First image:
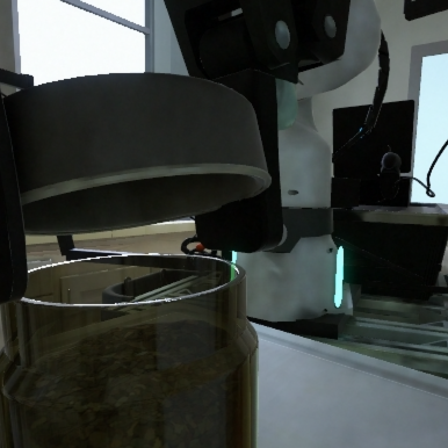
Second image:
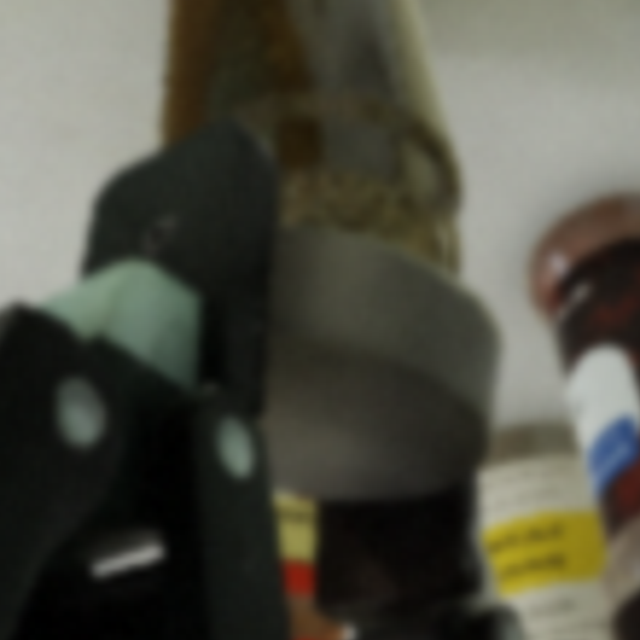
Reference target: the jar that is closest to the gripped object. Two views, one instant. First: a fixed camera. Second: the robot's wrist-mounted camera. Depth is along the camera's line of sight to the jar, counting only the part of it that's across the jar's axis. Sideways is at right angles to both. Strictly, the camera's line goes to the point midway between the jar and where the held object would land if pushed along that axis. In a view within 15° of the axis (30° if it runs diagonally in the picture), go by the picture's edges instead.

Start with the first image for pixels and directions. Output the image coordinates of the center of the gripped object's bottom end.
[144, 209]
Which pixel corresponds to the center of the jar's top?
[134, 273]
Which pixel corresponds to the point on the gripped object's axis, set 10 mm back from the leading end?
[132, 153]
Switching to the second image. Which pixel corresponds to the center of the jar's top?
[316, 277]
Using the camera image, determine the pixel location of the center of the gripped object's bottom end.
[320, 332]
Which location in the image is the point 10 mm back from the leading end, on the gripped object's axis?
[305, 403]
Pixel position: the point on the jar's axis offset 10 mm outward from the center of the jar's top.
[321, 335]
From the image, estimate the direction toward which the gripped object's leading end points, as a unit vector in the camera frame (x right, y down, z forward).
[0.23, -0.74, 0.63]
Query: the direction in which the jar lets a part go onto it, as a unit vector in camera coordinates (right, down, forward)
[0.01, -0.64, 0.77]
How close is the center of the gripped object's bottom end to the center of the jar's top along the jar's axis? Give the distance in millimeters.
11.2 mm
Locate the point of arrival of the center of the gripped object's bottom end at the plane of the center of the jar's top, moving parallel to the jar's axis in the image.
[314, 266]
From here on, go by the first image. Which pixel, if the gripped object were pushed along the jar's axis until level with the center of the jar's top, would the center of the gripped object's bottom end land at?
[147, 272]
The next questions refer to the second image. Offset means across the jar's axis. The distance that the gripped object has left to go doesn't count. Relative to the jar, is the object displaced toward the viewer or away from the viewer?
Toward the viewer
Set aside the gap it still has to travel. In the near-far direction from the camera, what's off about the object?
It's too near the camera.
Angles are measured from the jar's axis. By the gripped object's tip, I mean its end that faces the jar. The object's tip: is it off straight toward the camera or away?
Toward, by 8.4°.
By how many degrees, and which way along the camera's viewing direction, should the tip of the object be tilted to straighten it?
8.4° away from the camera
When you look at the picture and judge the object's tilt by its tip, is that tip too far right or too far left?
The tip is too far right.
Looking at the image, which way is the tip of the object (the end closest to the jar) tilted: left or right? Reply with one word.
right
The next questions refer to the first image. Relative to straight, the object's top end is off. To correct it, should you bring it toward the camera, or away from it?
toward
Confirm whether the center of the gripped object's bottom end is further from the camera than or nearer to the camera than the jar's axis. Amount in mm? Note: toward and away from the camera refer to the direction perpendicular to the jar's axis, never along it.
0.2 mm further
